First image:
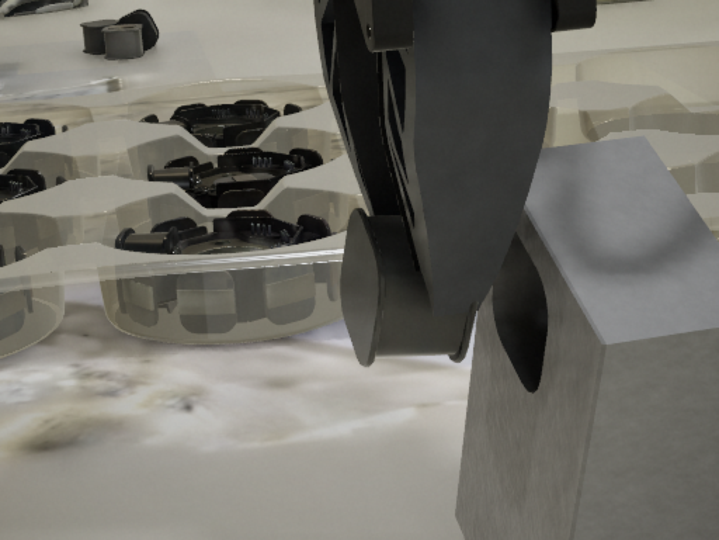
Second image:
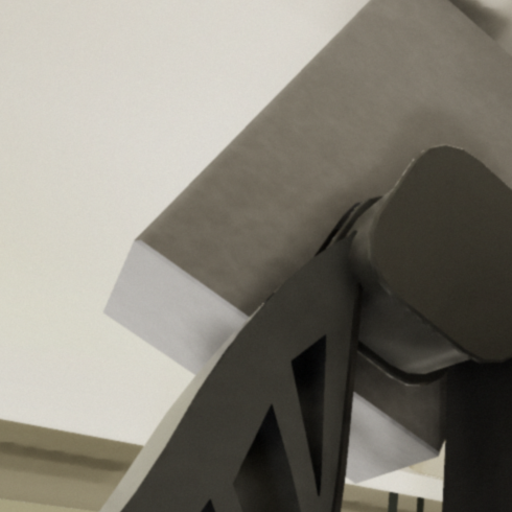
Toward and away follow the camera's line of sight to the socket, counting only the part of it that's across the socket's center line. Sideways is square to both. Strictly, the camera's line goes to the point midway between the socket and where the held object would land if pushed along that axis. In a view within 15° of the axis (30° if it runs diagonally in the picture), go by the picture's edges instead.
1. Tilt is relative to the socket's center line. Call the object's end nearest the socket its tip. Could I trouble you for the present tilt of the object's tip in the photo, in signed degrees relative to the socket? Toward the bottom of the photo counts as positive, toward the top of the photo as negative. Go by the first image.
+6°
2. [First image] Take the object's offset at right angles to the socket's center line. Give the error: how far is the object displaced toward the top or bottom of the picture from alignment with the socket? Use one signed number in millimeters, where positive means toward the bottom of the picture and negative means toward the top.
-7 mm
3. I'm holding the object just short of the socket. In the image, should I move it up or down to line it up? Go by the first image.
down
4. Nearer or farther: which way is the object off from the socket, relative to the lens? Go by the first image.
Nearer
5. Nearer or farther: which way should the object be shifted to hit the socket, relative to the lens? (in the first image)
Farther
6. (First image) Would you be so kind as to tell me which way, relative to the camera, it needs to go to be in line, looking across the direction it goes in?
Away from the camera
